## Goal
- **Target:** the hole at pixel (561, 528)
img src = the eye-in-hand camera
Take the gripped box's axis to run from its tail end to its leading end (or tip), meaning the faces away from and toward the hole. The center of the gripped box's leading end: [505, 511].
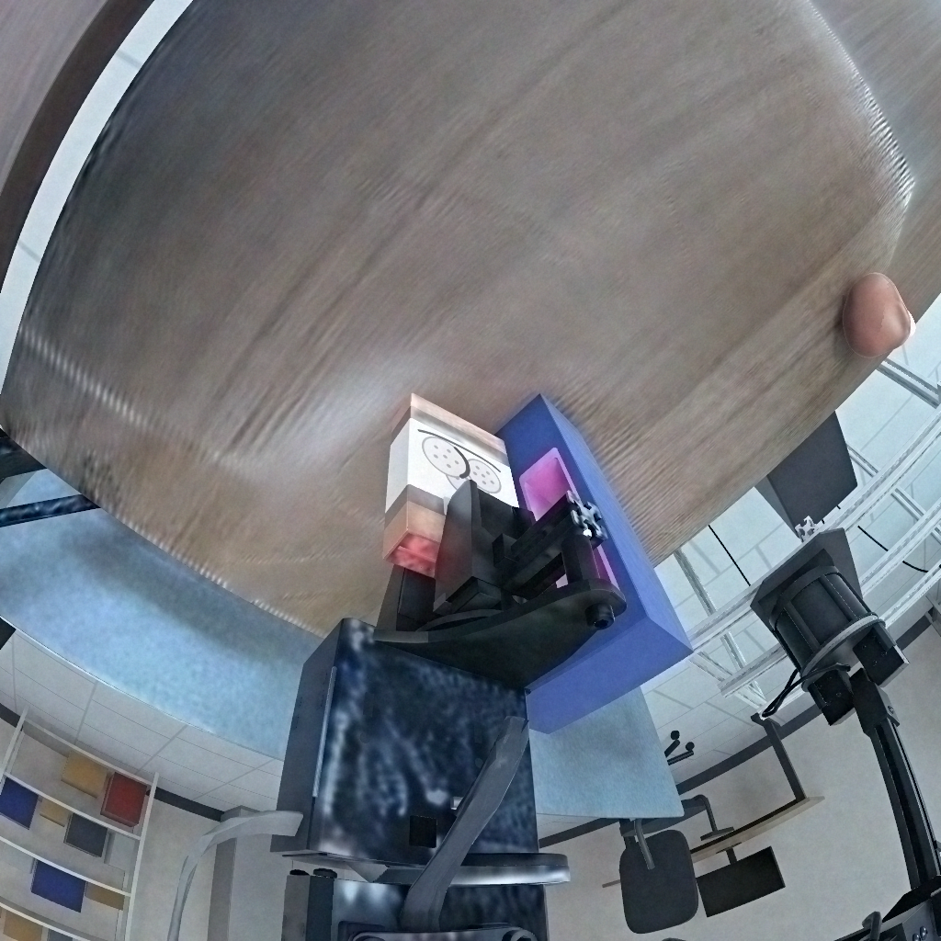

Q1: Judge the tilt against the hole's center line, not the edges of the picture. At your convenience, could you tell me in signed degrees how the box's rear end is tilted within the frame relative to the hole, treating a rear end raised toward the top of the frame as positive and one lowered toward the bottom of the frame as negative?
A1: -11°

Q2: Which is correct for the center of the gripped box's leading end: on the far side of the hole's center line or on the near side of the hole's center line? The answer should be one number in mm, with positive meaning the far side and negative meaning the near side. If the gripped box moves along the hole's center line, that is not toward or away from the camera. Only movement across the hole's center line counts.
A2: 15

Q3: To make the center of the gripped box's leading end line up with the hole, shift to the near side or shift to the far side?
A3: near side

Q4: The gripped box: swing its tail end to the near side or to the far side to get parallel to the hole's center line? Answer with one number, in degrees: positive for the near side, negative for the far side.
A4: 1

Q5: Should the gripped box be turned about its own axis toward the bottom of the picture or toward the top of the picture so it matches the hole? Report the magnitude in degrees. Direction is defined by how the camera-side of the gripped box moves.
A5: up, 5°

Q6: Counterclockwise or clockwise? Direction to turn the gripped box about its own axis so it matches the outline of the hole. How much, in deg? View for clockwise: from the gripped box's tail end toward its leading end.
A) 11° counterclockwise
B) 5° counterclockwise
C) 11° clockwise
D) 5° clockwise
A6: B

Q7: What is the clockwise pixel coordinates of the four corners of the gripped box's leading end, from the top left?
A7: [504, 439], [535, 578], [506, 603], [483, 463]

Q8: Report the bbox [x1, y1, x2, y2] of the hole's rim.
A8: [523, 455, 616, 626]

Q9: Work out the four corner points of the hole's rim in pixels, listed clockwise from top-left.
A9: [523, 483], [556, 455], [616, 593], [566, 626]

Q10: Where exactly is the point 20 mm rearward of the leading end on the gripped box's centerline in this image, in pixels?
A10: [462, 491]

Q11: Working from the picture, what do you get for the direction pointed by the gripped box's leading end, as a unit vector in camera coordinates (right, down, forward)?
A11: [0.82, 0.39, 0.42]

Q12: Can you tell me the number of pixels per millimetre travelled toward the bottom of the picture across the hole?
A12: 2.7

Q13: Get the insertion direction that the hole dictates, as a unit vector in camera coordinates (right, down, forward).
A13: [0.71, 0.55, 0.44]

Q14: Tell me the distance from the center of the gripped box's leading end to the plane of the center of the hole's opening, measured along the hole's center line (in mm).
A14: 15 mm

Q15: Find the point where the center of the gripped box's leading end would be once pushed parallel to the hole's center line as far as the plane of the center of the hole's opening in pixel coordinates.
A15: [530, 530]
